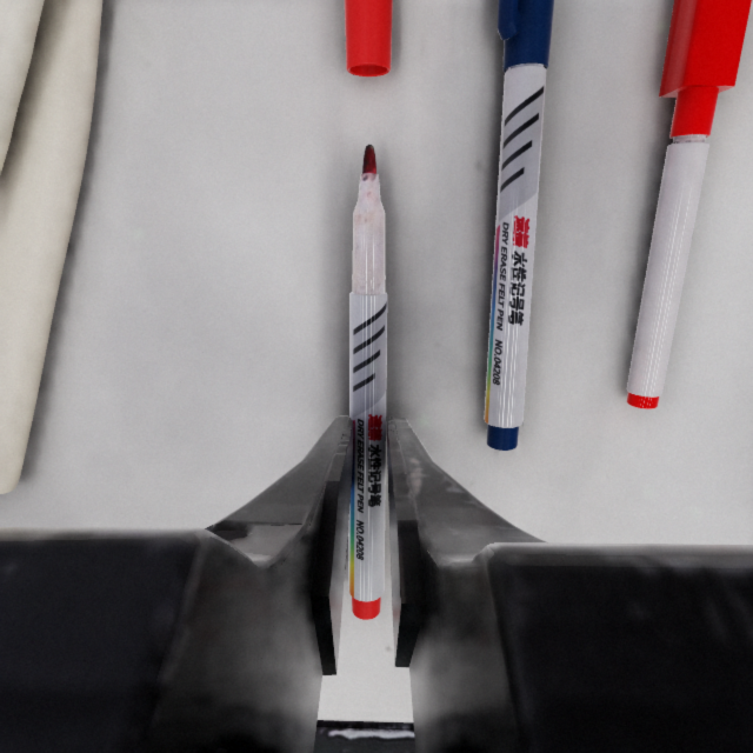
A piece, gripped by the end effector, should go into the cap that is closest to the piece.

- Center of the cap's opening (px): (368, 70)
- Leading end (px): (369, 144)
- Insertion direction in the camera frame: [0.00, -0.96, -0.29]
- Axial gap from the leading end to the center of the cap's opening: 17.1 mm
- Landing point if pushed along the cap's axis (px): (369, 65)
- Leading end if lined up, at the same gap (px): (368, 147)
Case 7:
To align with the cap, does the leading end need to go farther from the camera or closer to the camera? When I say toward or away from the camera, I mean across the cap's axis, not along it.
Farther
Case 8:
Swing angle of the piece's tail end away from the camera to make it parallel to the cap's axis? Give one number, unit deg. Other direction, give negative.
+2
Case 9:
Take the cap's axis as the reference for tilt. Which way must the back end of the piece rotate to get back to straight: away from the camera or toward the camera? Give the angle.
Away from the camera, 2°
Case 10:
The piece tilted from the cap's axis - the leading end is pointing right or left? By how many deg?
1 deg right
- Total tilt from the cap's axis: 2 deg
